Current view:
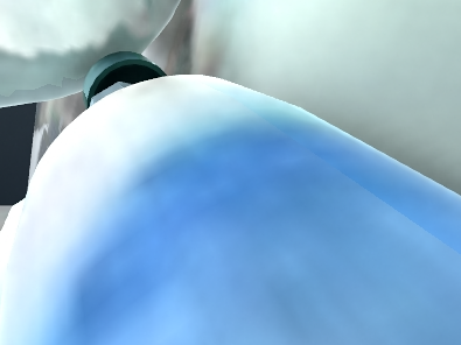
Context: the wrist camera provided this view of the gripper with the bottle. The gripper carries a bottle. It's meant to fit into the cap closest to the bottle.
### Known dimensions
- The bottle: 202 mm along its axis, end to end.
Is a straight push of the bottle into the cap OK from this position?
Not yet. Move the bottle 4 mm right and 4 mm up in the image. Then slide it straight in.
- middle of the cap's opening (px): (132, 102)
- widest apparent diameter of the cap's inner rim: 78 px
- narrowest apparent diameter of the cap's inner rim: 71 px
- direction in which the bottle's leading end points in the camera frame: [-0.35, -0.40, 0.85]
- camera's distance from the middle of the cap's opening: 12.4 cm
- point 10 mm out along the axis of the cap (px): (139, 112)
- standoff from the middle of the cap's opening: 3 mm
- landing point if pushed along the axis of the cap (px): (121, 114)
